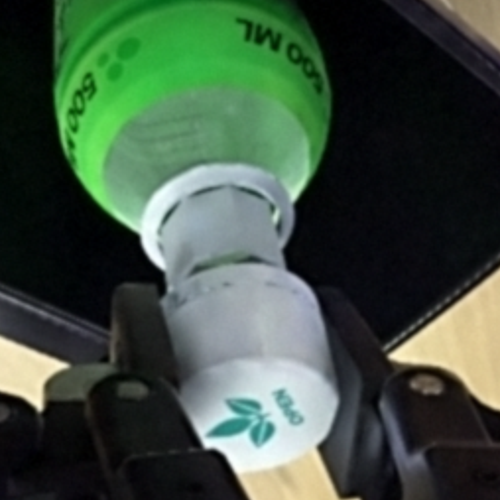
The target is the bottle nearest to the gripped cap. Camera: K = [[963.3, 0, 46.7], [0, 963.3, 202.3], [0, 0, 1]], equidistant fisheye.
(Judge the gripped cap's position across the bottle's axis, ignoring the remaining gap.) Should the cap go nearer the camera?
No
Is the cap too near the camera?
Yes
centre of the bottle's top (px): [230, 292]
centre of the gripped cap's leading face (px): [233, 325]
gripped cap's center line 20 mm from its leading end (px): [248, 417]
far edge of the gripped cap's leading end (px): [242, 379]
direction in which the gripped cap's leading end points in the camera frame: [0.01, -0.63, 0.77]
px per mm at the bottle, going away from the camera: 3.6
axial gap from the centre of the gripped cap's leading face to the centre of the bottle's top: 18.1 mm
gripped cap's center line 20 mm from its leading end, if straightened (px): [249, 419]
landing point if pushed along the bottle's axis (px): [220, 252]
